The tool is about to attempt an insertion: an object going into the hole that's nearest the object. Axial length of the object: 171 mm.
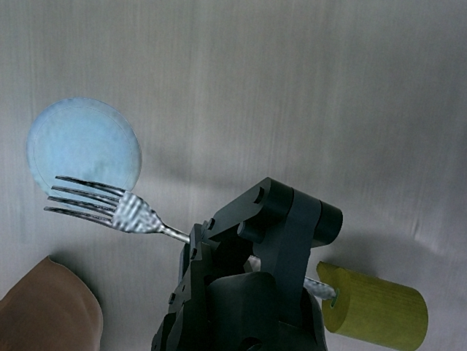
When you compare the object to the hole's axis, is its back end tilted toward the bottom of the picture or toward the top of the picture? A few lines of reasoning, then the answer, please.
Leading end at (334, 296)
50 mm back along its center line: (262, 267)
If it were straight, that would be at (257, 274)
The difference has a component of 7.8 px toward the top of the picture
At about 1.73 px/mm, that's 7.8 / 1.73 = 4.5 mm
Its back end leans asin(4.5 / 50) = 5° that way, so its leading end points toward the bottom of the picture
Answer: Up
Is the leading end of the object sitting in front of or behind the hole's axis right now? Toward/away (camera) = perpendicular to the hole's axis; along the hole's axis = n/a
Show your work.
Leading end at (334, 296), hole at (335, 298)
Gap along the axis ≈ 2.3 mm
Pushed straight in, it lands at (338, 297)
Its miss has a component of 2.6 px toward the viewer
Scale that way ≈ 0.74 px/mm
Offset = 2.6 / 0.74 = 3.5 mm
Answer: In front
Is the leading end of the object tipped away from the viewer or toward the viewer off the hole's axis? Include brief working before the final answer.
If it were straight, the object would be seen about 65° from end-on
It's seen about 58° from end-on
Its back end leans 65 - 58 = 7° toward the viewer, so its leading end points away from the viewer
Answer: Away
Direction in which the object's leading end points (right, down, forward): [0.90, 0.40, 0.18]
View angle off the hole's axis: 65°
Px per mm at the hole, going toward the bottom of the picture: 1.7
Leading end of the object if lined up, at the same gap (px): (331, 298)
